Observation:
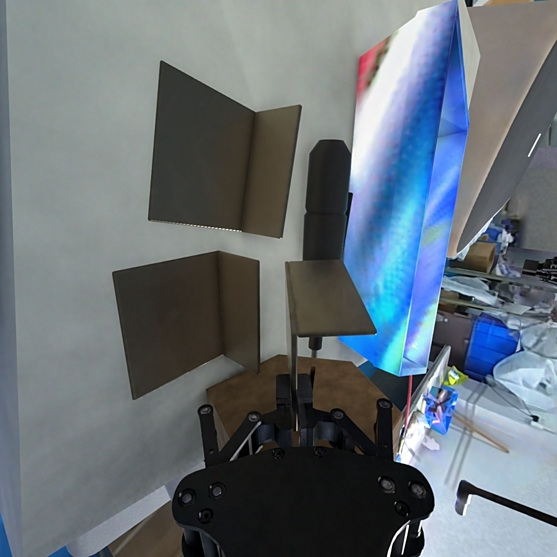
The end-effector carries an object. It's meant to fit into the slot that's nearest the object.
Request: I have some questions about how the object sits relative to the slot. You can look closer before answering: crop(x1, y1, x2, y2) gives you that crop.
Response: crop(120, 210, 430, 520)
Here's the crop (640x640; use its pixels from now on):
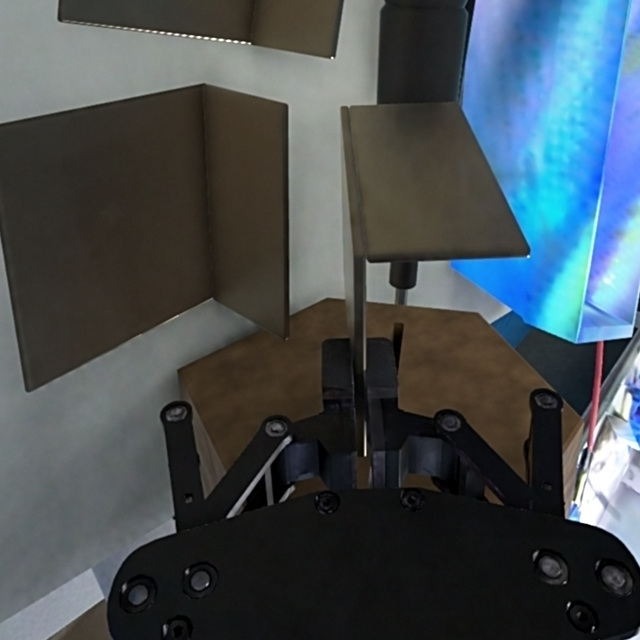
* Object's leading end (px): (353, 348)
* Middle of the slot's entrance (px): (388, 394)
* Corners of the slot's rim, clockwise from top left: (393, 321), (404, 323), (382, 499), (366, 497)
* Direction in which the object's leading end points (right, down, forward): [0.03, 0.88, 0.47]
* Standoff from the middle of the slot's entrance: 1.66 cm
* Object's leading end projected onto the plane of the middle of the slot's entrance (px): (352, 389)
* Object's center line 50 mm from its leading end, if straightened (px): (353, 211)
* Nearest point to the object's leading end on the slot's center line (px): (389, 353)

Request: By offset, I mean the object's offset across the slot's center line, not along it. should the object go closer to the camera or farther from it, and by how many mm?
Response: closer to the camera, 1.8 mm

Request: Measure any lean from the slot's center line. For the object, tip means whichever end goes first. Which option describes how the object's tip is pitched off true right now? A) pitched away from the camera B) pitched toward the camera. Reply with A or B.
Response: A

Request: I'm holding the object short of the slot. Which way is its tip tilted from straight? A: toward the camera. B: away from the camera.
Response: B

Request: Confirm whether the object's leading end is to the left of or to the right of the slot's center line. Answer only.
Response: Left

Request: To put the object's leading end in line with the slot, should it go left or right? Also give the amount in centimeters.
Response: Right, 1.20 cm

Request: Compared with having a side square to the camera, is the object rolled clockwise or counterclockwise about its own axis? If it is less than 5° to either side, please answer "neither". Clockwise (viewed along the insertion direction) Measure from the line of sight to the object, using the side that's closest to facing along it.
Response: neither

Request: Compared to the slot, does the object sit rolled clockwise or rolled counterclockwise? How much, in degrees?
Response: Counterclockwise, 12°

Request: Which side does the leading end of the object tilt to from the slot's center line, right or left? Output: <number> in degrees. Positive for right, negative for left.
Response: 0

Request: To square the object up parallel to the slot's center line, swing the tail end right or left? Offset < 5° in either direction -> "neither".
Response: neither
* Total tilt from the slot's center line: 9°
